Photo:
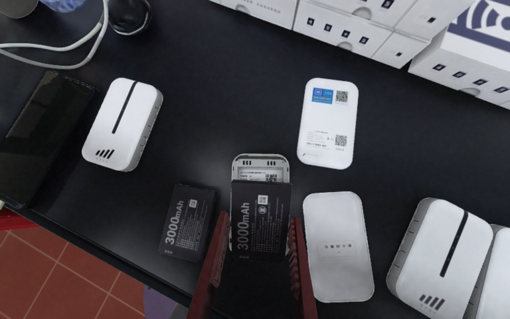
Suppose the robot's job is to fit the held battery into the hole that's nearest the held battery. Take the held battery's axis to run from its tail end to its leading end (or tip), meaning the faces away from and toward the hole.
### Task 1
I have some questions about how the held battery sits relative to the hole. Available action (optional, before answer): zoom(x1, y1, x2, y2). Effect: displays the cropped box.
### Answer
zoom(170, 130, 350, 310)
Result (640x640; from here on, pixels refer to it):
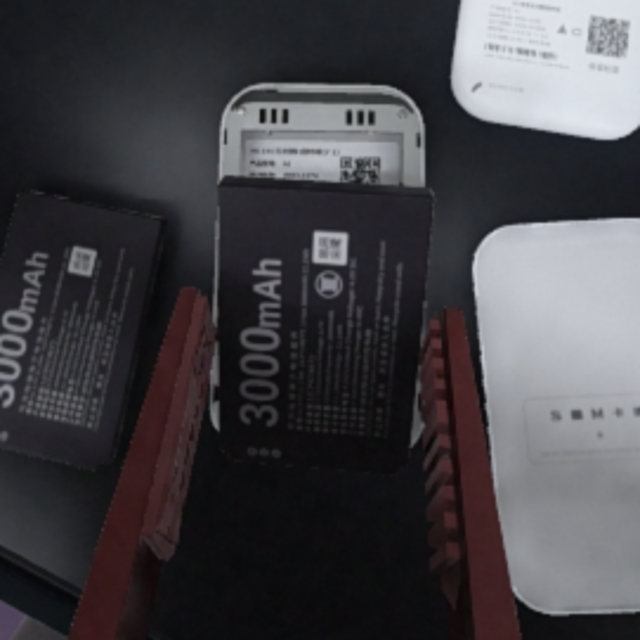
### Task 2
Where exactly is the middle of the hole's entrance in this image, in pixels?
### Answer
[319, 262]
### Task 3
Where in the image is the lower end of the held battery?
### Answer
[319, 322]
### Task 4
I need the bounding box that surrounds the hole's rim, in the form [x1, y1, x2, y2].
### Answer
[229, 128, 405, 407]
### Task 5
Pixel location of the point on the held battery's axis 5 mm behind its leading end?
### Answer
[318, 335]
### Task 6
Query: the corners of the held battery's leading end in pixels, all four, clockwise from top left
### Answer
[222, 173], [431, 185], [405, 455], [222, 439]
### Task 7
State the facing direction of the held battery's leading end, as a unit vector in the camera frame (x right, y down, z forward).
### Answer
[0.07, -0.24, 0.97]
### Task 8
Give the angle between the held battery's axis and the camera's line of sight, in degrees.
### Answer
35 degrees
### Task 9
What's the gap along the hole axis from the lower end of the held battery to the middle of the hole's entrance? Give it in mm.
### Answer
Unclear from nearly end-on: about 16 to 34 mm. A side view would help.
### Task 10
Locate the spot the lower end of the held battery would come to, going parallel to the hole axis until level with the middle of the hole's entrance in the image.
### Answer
[320, 302]
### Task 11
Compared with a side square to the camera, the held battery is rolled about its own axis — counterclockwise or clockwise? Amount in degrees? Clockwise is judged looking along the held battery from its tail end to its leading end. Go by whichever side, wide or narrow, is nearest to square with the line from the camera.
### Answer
counterclockwise, 1 degree
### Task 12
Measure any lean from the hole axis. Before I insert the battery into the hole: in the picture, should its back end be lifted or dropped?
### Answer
Lifted
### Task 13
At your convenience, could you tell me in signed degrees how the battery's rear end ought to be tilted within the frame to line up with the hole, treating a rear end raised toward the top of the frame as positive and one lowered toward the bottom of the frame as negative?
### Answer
+22°
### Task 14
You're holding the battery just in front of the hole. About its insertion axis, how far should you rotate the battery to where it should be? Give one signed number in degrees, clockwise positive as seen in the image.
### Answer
-2°
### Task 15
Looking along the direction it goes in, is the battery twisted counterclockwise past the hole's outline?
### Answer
No.
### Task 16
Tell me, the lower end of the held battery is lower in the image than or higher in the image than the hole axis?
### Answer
lower
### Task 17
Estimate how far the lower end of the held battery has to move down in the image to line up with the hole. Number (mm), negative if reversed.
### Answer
-11.2
